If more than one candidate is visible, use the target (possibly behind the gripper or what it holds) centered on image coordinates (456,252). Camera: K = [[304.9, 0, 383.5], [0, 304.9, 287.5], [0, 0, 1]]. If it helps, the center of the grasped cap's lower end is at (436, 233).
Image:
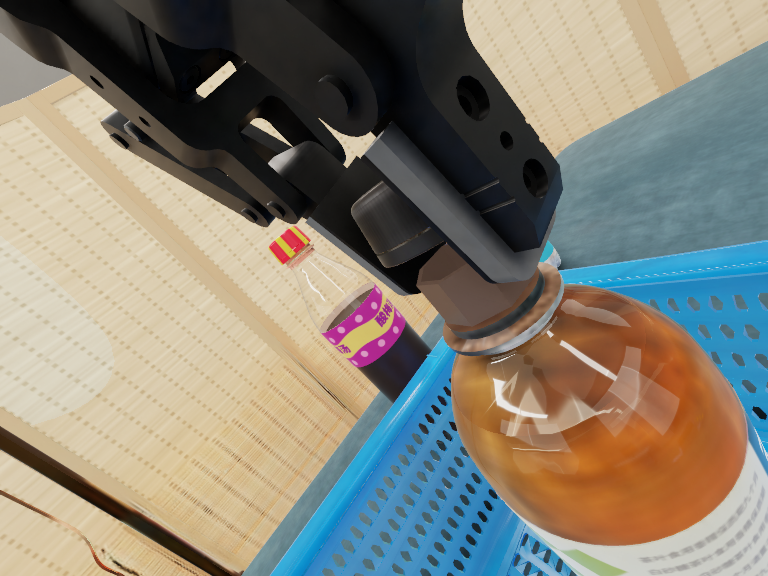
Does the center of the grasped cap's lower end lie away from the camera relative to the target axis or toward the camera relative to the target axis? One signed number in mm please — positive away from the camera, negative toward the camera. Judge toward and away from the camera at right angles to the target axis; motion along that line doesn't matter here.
2.3
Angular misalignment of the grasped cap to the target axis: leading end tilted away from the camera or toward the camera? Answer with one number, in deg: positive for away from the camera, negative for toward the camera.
-4
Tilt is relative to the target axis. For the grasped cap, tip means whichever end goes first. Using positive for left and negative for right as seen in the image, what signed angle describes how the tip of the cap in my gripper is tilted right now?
6°
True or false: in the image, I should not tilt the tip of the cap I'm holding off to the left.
True
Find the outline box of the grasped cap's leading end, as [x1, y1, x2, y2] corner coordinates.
[384, 198, 494, 268]
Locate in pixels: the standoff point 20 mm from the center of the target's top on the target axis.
(404, 184)
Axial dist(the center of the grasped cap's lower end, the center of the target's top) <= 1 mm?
No
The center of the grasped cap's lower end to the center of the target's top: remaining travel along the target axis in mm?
6.2 mm
